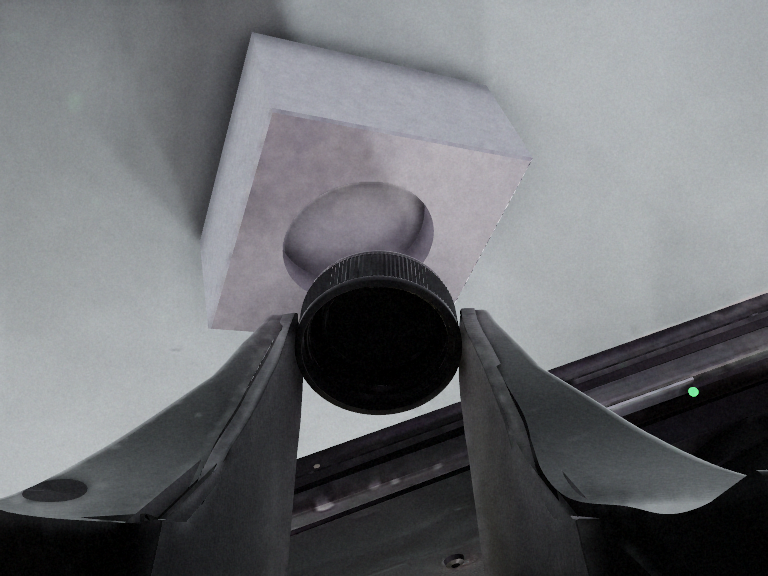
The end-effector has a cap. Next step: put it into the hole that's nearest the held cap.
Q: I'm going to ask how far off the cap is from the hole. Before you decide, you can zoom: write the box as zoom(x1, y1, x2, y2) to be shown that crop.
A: zoom(180, 160, 520, 500)
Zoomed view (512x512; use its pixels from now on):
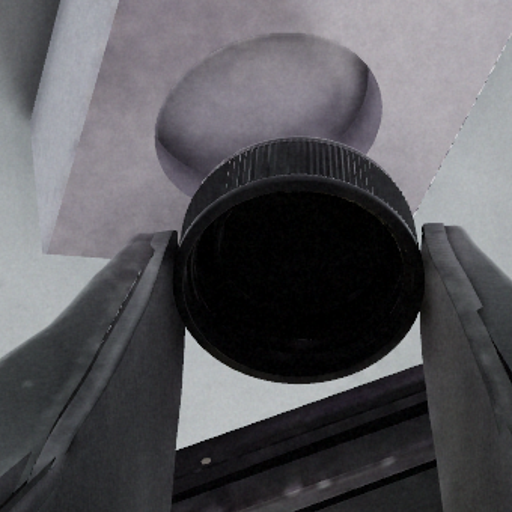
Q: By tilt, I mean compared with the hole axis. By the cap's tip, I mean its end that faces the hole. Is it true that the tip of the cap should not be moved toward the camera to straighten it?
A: No
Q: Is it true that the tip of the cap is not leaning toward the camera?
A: Yes
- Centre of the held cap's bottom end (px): (298, 230)
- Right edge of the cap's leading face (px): (409, 206)
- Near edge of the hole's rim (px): (242, 39)
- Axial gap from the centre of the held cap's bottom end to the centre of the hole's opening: 0.019 m
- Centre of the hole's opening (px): (270, 128)
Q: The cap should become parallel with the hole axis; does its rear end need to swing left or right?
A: Right
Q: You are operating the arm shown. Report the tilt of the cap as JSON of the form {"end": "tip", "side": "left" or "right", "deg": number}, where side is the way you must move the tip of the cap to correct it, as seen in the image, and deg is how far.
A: {"end": "tip", "side": "left", "deg": 10}
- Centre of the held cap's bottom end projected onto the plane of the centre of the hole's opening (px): (269, 137)
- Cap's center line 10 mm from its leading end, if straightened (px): (316, 287)
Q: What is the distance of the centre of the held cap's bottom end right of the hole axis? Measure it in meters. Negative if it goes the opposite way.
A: -0.001
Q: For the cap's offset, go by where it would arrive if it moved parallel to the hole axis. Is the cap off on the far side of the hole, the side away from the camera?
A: Yes
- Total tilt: 18°
